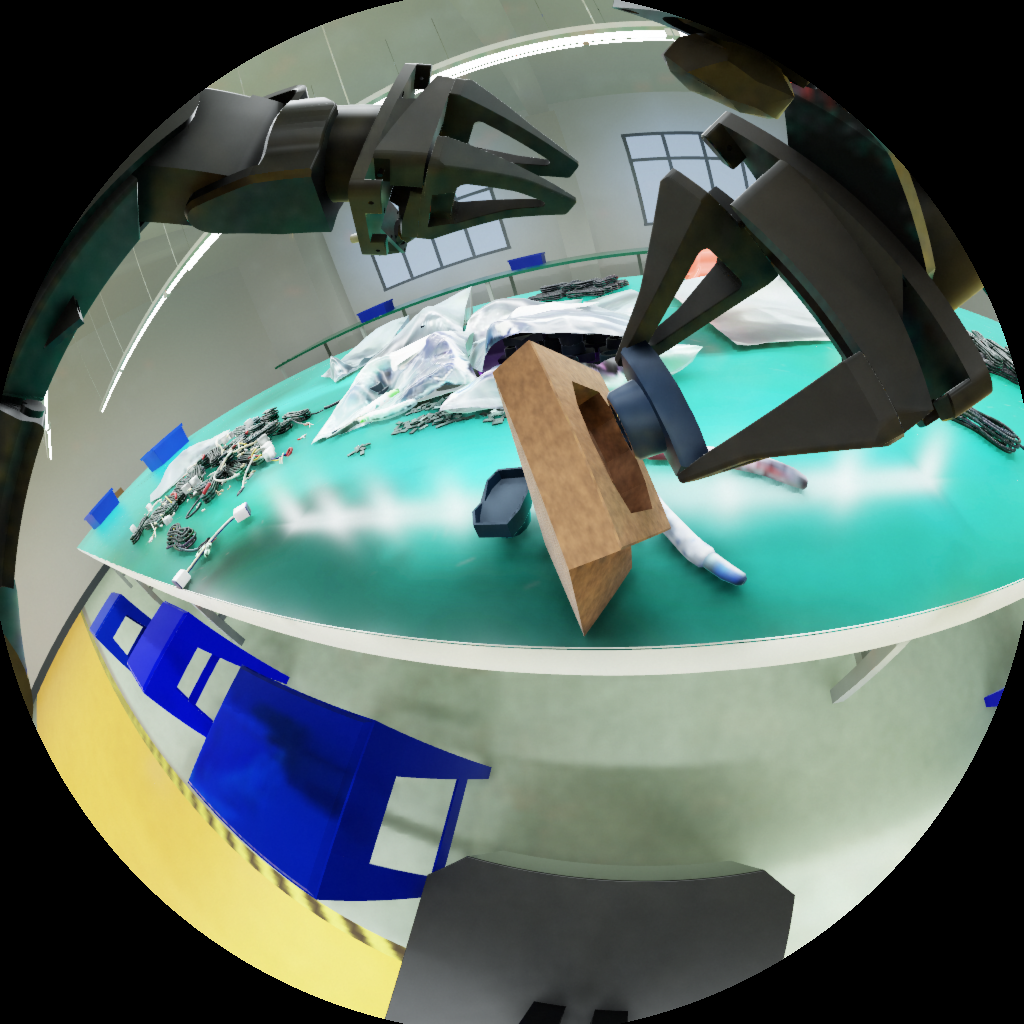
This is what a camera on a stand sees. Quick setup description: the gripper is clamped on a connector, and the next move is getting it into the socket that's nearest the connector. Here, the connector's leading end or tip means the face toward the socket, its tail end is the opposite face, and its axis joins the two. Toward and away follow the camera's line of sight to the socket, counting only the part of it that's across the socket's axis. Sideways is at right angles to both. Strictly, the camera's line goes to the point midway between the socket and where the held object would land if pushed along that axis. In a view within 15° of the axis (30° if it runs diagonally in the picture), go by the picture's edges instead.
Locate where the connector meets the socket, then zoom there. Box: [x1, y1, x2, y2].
[510, 340, 750, 580]
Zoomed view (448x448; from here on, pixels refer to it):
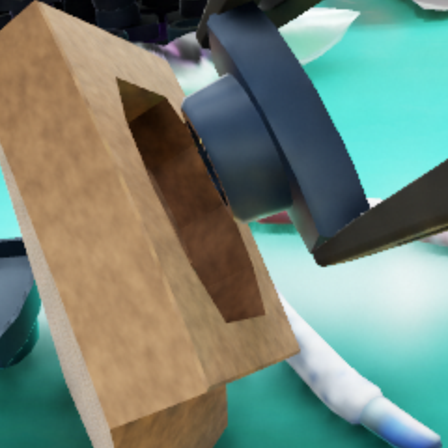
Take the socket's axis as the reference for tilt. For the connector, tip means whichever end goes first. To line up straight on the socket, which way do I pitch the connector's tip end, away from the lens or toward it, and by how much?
Away from the lens, 23°
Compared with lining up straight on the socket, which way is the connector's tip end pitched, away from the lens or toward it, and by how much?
Toward the lens, 23°
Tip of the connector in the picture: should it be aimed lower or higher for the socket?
lower
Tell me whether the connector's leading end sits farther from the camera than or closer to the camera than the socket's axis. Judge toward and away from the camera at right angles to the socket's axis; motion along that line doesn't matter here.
Closer
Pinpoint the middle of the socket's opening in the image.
(194, 196)
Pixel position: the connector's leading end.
(207, 163)
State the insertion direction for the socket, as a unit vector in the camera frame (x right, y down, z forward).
[-0.67, 0.38, 0.64]
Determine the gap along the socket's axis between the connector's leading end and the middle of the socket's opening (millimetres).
7 mm
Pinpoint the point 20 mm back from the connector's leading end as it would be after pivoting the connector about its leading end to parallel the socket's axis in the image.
(289, 113)
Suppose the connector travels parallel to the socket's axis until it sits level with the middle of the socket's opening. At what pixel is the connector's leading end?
(180, 179)
